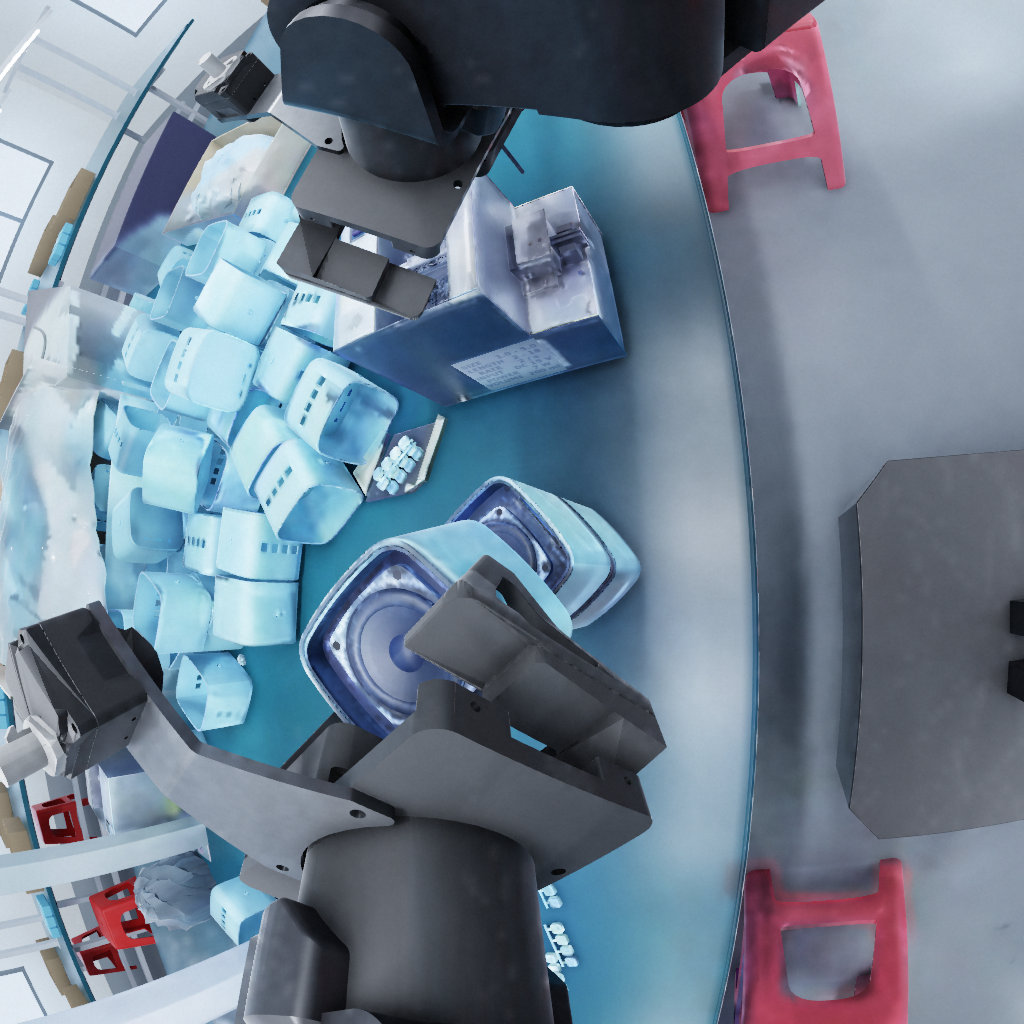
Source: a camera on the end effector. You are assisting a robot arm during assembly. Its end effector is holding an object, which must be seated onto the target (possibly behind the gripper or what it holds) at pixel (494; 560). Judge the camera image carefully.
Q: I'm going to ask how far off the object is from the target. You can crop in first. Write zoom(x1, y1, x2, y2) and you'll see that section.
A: zoom(210, 410, 680, 880)
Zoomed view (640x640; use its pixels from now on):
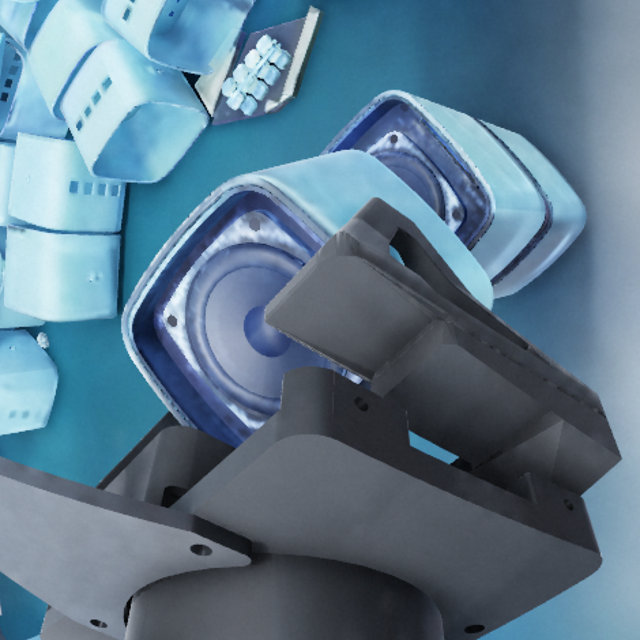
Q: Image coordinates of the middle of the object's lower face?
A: (358, 286)
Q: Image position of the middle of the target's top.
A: (386, 204)
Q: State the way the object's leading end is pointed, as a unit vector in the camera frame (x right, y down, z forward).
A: [0.31, -0.08, 0.95]
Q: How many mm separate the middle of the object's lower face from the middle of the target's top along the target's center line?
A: 44 mm
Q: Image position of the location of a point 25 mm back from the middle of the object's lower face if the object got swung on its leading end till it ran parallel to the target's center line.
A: (313, 292)
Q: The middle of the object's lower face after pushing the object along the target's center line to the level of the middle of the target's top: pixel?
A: (419, 279)
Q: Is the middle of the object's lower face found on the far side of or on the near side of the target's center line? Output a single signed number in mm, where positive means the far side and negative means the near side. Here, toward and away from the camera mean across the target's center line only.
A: -13
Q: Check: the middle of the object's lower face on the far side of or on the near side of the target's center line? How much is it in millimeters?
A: 13 mm to the near side
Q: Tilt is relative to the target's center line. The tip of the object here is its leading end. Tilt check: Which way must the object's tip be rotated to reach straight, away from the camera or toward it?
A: The tip must be rotated 9° toward the camera.
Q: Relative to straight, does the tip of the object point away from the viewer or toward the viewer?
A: away
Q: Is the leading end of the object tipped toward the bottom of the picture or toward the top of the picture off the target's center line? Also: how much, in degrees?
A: 12° up
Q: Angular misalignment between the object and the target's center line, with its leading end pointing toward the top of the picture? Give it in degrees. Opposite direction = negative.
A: +12
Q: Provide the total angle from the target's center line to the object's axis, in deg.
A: 15
